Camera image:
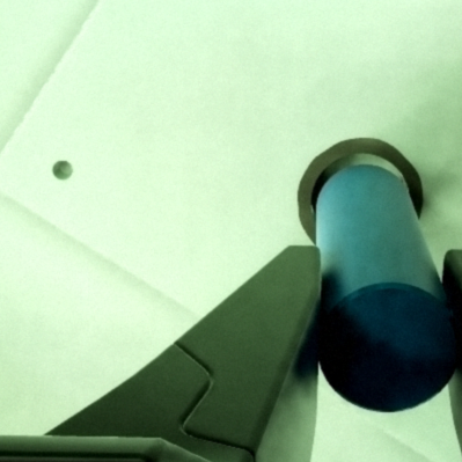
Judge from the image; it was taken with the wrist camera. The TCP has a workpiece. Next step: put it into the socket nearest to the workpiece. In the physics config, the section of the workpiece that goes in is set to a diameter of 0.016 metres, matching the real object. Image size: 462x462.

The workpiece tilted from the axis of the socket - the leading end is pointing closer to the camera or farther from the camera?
Closer
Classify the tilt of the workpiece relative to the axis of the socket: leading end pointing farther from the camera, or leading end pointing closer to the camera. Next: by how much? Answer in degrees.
2 degrees closer
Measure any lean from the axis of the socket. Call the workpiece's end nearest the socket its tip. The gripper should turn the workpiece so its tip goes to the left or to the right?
So the tip goes to the left.
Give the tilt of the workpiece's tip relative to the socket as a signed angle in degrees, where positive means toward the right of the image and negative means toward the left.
+3°
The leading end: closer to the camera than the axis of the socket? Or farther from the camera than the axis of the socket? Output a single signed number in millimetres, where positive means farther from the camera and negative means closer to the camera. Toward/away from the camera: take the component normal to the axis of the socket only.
0.2
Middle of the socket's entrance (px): (360, 202)
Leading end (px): (363, 209)
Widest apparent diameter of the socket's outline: 99 px
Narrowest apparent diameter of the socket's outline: 95 px
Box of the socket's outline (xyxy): [310, 153, 409, 249]
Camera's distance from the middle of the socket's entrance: 14.6 cm
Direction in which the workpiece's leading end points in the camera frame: [-0.01, -0.24, 0.97]
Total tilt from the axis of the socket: 4 degrees
